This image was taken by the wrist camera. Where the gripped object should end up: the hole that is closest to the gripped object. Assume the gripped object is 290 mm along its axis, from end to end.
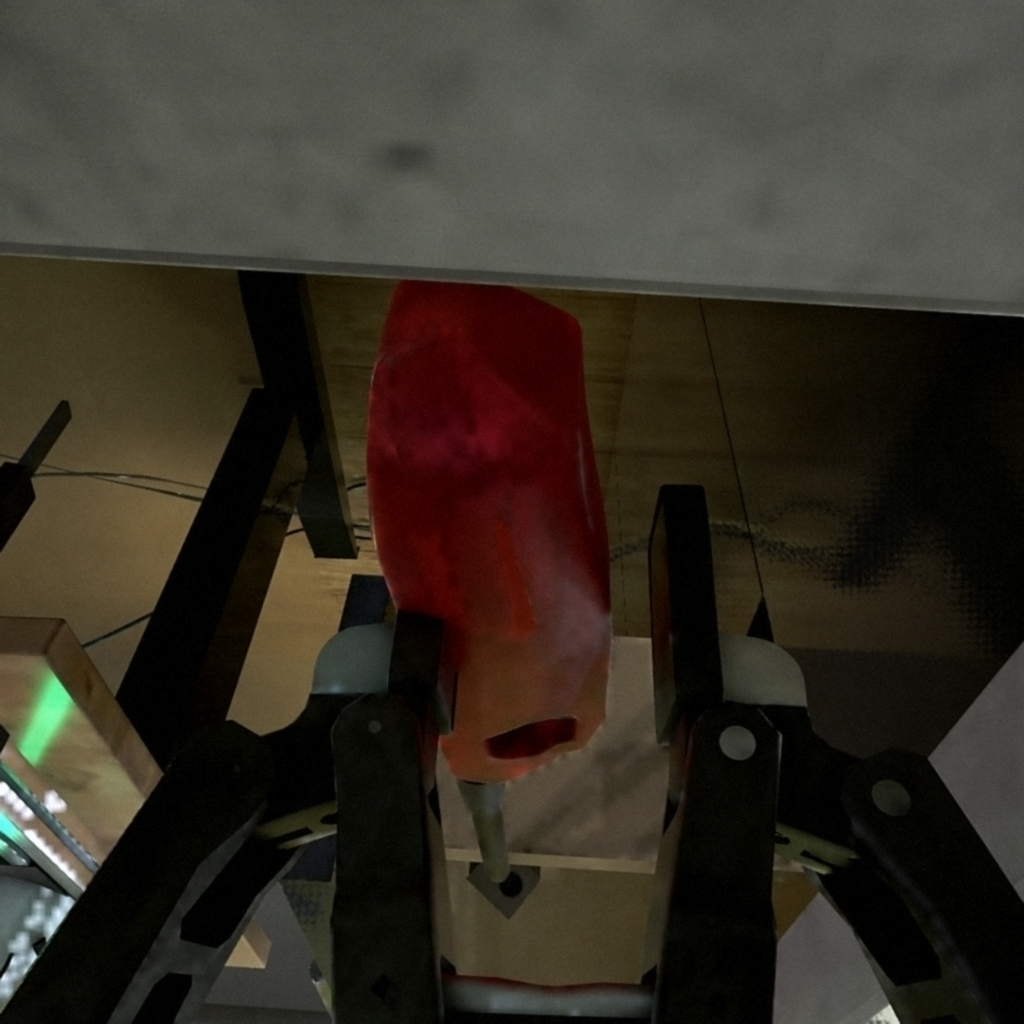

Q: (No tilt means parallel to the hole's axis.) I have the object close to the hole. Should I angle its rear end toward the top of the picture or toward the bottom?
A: Bottom

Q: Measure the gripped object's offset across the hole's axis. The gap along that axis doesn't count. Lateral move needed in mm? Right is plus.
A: 5.1 mm
